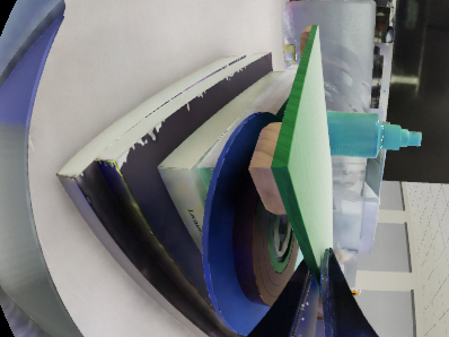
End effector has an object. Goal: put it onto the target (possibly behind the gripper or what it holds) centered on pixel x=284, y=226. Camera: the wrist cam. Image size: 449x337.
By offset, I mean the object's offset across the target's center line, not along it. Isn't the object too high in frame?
Yes
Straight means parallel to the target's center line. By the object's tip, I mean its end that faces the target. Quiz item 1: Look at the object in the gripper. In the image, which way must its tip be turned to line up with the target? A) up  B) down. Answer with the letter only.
A
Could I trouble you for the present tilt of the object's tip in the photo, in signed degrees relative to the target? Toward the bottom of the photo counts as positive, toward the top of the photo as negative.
+7°
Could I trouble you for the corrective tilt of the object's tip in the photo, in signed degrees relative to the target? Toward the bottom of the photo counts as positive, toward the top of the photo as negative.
-7°
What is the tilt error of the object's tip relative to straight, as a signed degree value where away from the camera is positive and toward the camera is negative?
-2°
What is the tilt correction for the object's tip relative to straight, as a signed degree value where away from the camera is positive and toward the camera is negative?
+2°
